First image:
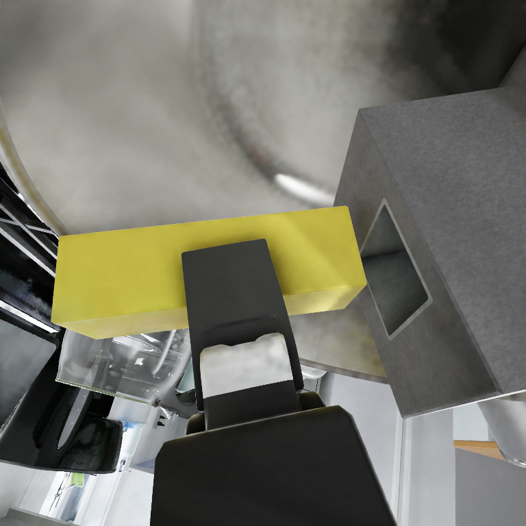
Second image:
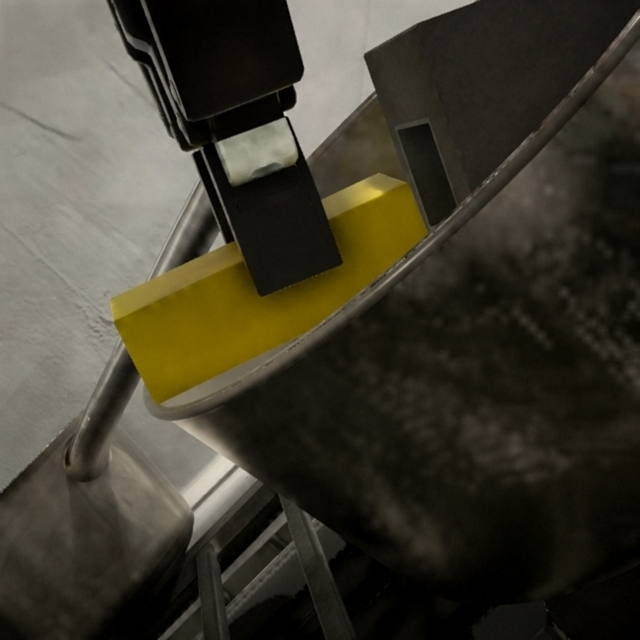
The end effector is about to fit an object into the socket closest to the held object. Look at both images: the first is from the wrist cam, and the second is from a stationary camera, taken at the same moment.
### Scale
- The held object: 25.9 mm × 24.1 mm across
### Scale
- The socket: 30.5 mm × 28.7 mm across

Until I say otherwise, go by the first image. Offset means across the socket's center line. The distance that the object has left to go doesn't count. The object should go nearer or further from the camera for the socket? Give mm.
Nearer, 5.3 mm.
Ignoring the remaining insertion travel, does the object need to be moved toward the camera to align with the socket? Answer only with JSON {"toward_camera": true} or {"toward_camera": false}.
{"toward_camera": true}
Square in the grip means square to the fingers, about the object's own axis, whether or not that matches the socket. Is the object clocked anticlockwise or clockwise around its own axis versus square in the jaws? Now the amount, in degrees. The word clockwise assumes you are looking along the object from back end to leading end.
Clockwise, 7°
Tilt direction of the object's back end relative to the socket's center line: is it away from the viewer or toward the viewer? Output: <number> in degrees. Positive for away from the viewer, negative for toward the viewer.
+1
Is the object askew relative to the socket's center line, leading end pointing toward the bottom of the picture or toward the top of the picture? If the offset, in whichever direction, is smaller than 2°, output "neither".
Down
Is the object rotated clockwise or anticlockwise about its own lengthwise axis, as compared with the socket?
Clockwise
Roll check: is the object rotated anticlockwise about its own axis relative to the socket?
No
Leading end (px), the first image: (346, 260)
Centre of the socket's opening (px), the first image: (386, 274)
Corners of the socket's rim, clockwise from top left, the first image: (384, 203), (429, 298), (389, 336), (358, 258)
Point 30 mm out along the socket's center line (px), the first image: (286, 293)
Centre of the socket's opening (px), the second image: (429, 178)
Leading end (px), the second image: (409, 218)
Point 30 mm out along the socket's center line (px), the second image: (325, 218)
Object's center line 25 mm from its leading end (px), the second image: (325, 258)
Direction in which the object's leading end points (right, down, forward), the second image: [0.89, -0.43, 0.11]
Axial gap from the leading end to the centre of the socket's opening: 9.3 mm
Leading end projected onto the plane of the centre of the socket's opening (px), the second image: (441, 206)
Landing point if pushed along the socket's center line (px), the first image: (375, 255)
